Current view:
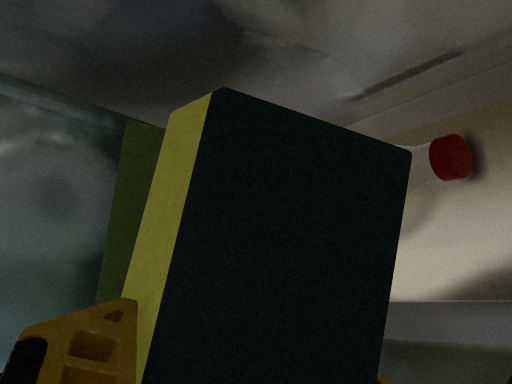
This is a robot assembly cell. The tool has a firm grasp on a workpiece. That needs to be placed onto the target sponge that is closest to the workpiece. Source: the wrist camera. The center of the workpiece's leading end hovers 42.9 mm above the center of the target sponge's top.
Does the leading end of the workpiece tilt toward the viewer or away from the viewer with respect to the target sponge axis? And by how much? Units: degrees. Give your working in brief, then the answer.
Leading end at (246, 268)
20 mm back along its center line: (274, 264)
If it were straight, that would be at (283, 264)
The difference has a component of 8.5 px toward the viewer
At about 2.45 px/mm, that's 8.5 / 2.45 = 3.5 mm
Its tail end leans asin(3.5 / 20) = 10° that way, so its leading end points away from the viewer
Answer: Away, 10°
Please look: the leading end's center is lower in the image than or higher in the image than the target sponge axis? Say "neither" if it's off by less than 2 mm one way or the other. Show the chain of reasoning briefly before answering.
Leading end at (246, 268), target sponge at (195, 249)
Gap along the axis ≈ 42.9 mm
Pushed straight on, it lands at (187, 273)
Its miss has a component of 22.4 px toward the bottom of the picture
Scale that way ≈ 2.36 px/mm
Offset = 22.4 / 2.36 = 9.5 mm
Answer: Lower
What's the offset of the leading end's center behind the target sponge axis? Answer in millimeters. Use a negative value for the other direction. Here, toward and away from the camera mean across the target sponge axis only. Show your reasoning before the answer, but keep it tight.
Leading end at (246, 268), target sponge at (195, 249)
Gap along the axis ≈ 42.9 mm
Pushed straight on, it lands at (187, 273)
Its miss has a component of 11.2 px toward the viewer
Scale that way ≈ 2.07 px/mm
Offset = 11.2 / 2.07 = 5.4 mm
Answer: -5.4
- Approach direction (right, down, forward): [-0.60, 0.18, 0.78]
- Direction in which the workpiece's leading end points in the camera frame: [-0.45, 0.20, 0.87]
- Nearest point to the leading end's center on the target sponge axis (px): (255, 239)
